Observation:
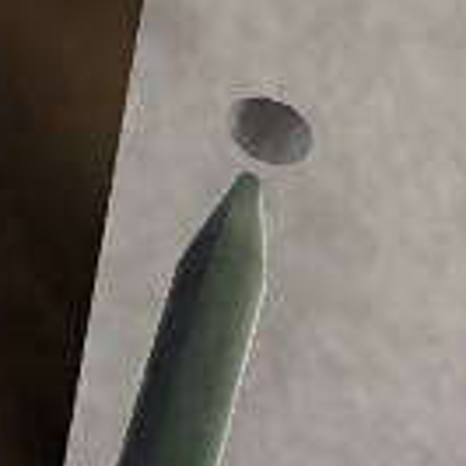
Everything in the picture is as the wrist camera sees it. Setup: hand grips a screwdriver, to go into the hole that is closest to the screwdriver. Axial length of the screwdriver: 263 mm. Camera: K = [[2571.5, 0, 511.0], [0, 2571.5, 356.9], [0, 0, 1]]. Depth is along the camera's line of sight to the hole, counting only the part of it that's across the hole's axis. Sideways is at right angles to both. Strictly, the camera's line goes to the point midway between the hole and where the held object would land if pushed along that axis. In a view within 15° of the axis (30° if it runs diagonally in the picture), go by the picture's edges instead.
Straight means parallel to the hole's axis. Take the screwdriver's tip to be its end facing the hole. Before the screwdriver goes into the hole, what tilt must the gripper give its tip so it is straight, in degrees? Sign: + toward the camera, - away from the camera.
+5°
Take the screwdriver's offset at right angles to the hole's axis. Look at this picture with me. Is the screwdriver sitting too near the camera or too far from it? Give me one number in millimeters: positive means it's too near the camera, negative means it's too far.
+2.5 mm
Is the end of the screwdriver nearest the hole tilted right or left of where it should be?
left
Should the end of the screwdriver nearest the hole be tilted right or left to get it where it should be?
right
